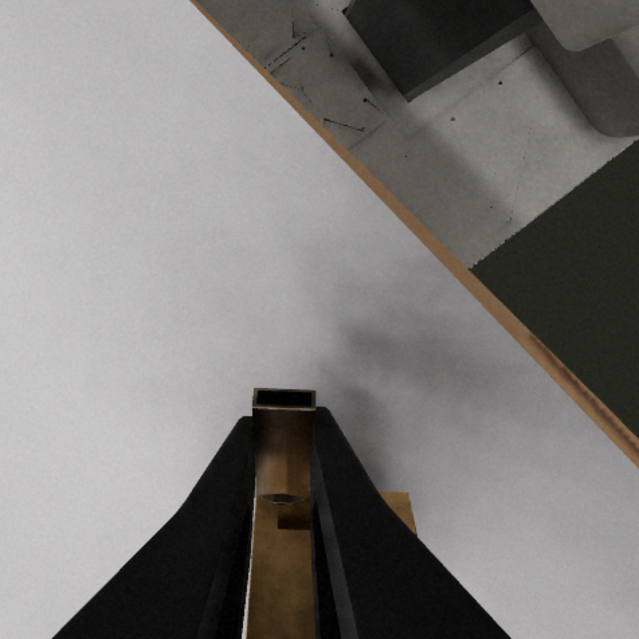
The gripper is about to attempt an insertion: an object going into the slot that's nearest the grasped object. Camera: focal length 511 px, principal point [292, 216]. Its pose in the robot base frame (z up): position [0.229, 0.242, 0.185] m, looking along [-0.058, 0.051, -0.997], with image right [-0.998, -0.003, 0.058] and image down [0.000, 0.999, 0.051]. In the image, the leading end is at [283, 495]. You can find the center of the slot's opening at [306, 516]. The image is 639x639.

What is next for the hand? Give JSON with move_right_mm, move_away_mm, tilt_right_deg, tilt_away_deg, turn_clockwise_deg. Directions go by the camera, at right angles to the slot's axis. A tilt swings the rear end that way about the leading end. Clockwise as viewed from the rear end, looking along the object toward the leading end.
{"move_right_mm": 5.6, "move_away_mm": -3.2, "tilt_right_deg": 0, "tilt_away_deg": 9, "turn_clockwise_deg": -2}

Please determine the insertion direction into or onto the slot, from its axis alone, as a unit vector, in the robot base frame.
[0.00, 0.91, -0.41]

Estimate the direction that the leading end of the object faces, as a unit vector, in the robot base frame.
[-0.02, 0.84, -0.55]

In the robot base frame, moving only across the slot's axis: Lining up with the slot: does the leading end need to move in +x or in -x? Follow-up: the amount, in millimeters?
-x, 5.3 mm

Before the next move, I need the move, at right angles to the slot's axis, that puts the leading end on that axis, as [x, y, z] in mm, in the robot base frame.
[-5.3, 1.5, 3.4]
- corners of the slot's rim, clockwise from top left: [277, 503], [335, 504], [336, 530], [276, 529]
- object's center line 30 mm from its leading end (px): [284, 420]
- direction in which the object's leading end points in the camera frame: [-0.02, 0.81, 0.59]
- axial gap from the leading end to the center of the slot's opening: 2.4 mm
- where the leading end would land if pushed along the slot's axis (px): [282, 501]
